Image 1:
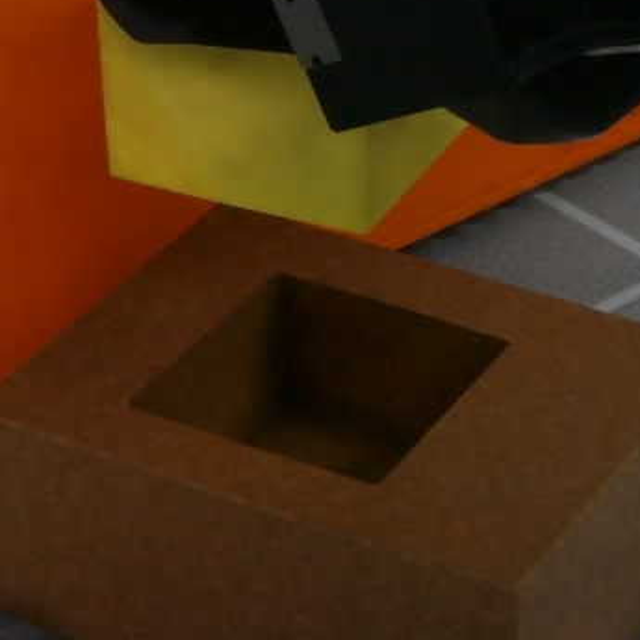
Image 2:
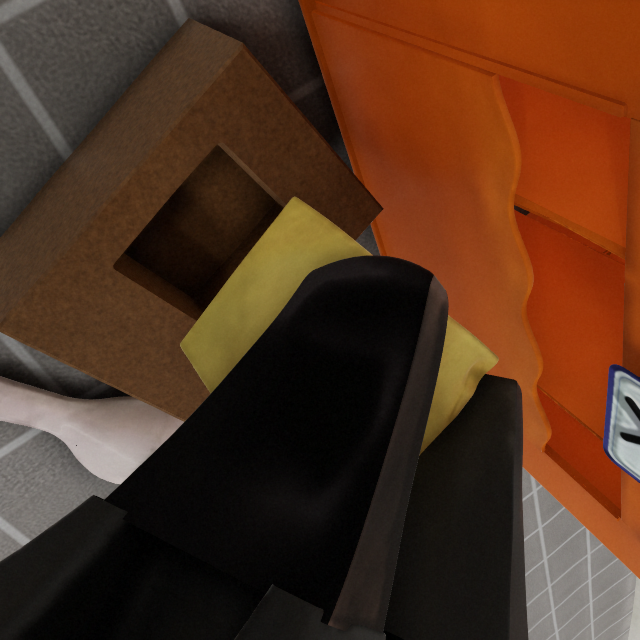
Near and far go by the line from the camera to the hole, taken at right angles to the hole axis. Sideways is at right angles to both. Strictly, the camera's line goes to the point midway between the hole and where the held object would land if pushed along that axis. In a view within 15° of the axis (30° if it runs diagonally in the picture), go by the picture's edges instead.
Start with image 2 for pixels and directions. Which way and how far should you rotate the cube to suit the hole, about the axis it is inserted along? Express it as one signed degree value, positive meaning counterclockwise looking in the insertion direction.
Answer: -4°

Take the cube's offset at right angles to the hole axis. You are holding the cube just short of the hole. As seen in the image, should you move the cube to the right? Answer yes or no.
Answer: No
